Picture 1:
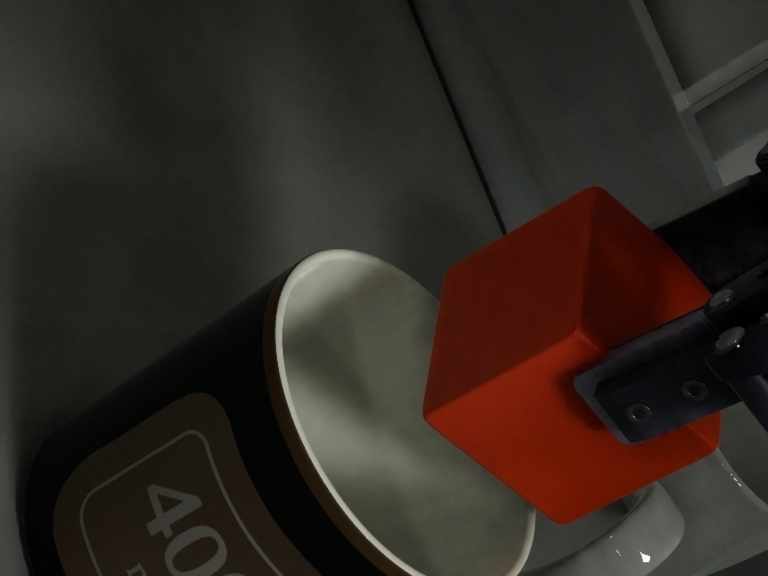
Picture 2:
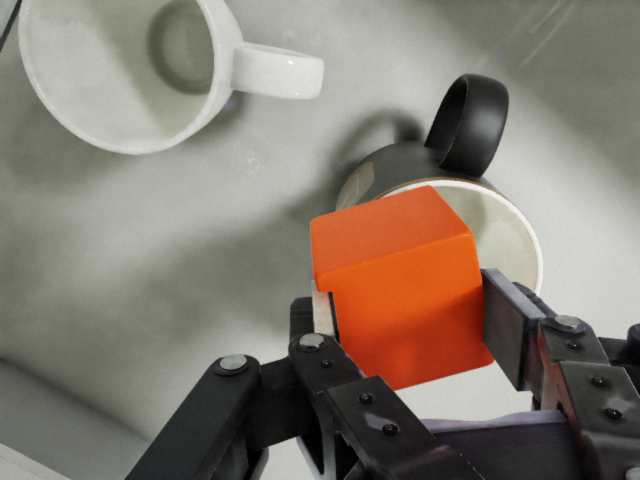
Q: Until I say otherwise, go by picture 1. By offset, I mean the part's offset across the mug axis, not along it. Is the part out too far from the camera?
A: Yes
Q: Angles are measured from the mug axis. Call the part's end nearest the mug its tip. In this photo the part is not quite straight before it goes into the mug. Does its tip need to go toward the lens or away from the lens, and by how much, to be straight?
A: Toward the lens, 5°
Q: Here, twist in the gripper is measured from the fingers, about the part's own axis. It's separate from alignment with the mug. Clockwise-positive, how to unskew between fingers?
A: +13°
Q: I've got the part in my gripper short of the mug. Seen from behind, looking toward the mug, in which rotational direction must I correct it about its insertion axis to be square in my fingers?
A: Clockwise
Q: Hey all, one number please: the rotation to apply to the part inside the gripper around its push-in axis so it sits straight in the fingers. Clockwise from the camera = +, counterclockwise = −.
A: 13°
